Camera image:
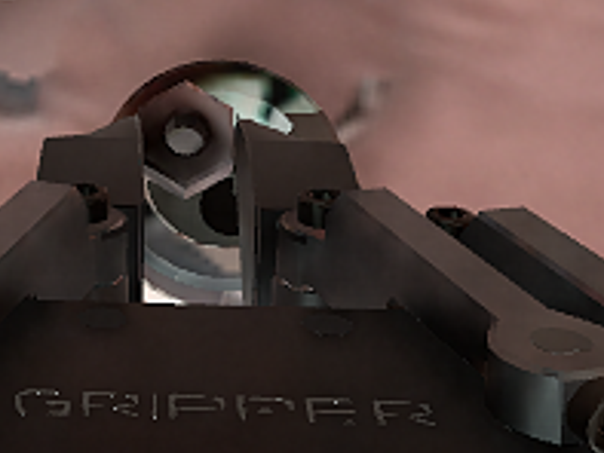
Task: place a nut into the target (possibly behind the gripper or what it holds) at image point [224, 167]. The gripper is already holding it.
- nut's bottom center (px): (184, 147)
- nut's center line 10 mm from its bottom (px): (186, 132)
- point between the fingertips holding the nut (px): (184, 125)
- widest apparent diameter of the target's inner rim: 167 px
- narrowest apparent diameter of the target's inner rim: 153 px
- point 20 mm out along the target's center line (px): (231, 114)
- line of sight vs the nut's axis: 13 degrees
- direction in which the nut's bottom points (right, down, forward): [0.04, 0.36, 0.93]
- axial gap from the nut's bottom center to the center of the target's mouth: 6 mm
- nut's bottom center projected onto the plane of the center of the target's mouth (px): (182, 164)
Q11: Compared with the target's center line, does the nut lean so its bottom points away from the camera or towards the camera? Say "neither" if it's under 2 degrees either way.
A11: away
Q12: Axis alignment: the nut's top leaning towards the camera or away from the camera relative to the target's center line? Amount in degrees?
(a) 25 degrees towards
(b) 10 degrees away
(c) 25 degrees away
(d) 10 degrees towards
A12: d
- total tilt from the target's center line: 10 degrees
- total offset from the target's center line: 6 mm
